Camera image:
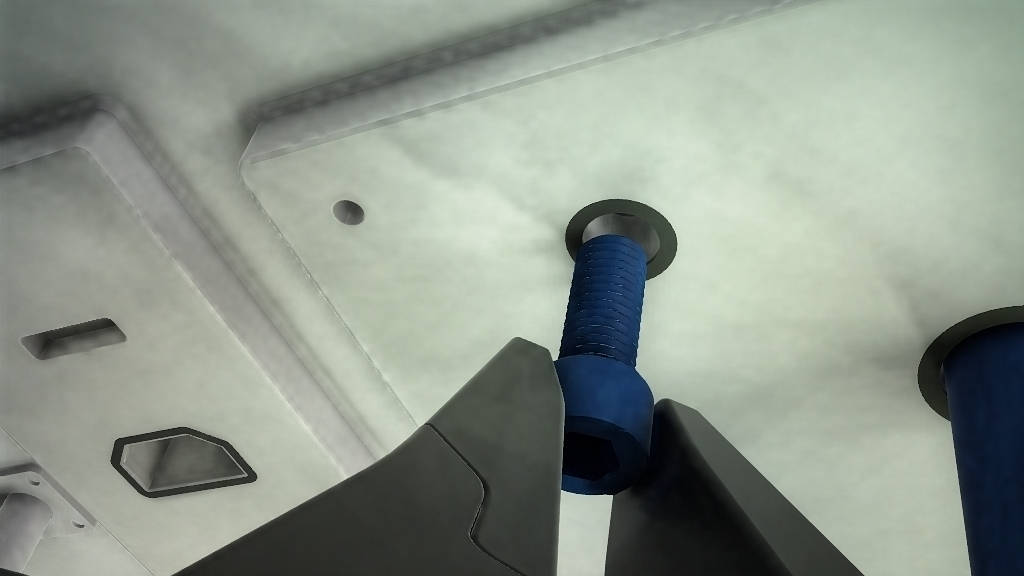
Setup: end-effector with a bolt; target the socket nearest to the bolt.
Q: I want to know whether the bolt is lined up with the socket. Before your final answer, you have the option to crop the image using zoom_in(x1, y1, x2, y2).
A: zoom_in(450, 210, 760, 520)
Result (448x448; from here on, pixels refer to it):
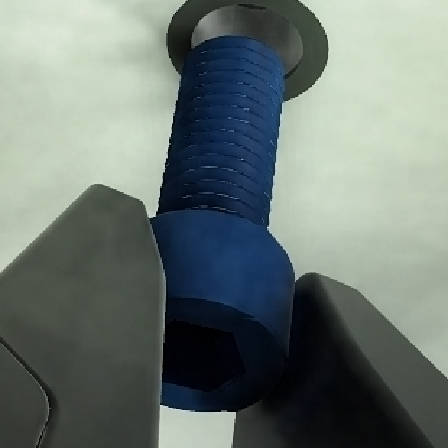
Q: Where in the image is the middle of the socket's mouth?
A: [246, 47]
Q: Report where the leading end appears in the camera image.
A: [233, 73]
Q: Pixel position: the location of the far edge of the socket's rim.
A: [240, 88]
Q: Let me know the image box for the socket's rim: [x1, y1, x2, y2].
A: [191, 4, 303, 88]
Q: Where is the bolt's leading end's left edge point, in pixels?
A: [182, 65]
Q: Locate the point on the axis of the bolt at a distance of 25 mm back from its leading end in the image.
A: [197, 319]
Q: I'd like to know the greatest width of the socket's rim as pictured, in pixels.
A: 112 px
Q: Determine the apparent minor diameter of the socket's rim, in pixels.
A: 84 px
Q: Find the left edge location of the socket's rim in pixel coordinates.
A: [190, 39]
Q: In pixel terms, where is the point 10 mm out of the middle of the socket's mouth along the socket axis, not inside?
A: [234, 135]
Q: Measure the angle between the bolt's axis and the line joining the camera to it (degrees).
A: 43°
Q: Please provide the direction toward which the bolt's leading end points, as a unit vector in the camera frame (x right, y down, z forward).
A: [0.16, -0.69, 0.70]
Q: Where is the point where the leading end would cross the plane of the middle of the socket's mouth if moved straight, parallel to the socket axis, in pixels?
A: [235, 60]
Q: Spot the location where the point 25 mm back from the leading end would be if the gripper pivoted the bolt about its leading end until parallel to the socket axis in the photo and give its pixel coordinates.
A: [197, 316]
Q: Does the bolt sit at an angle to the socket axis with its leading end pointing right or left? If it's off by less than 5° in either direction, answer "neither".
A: neither
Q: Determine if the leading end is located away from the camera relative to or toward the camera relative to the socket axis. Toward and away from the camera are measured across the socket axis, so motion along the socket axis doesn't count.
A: Away
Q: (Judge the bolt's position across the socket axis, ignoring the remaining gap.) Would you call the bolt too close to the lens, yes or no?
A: No
